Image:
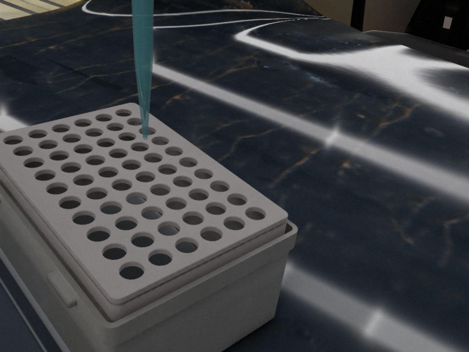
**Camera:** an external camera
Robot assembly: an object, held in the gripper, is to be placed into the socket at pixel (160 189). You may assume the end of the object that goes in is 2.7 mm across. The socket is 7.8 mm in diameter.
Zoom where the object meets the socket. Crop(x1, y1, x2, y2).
crop(60, 30, 250, 220)
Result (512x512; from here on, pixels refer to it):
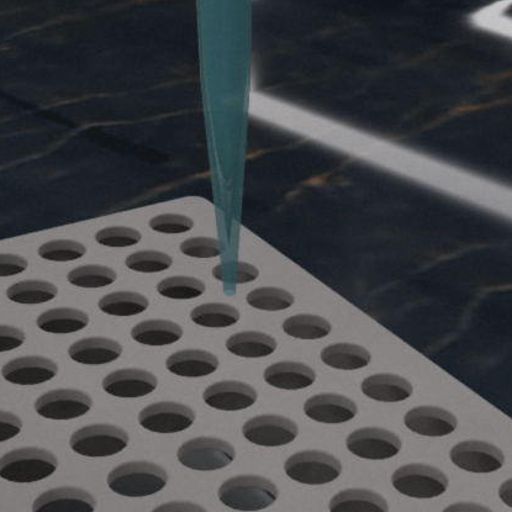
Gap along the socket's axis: 19.7 mm
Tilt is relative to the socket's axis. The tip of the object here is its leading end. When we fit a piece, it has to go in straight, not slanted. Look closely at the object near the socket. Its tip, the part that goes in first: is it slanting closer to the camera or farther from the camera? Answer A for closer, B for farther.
B
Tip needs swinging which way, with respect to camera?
Toward the camera.
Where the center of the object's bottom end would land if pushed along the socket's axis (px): (228, 411)
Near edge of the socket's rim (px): (270, 445)
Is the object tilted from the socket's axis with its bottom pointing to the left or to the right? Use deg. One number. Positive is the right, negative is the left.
1
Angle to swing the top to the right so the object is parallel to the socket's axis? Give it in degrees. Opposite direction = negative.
1
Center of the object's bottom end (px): (229, 292)
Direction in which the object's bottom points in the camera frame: [-0.09, 0.81, 0.58]
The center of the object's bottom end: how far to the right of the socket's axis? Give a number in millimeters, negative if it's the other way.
-6.0
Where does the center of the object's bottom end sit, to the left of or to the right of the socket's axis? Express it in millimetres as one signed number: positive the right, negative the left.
-6.0
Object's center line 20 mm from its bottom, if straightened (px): (231, 157)
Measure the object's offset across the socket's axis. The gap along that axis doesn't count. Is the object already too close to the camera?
No
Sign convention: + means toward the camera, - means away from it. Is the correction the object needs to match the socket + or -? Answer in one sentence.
The correction is +.
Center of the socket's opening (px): (270, 429)
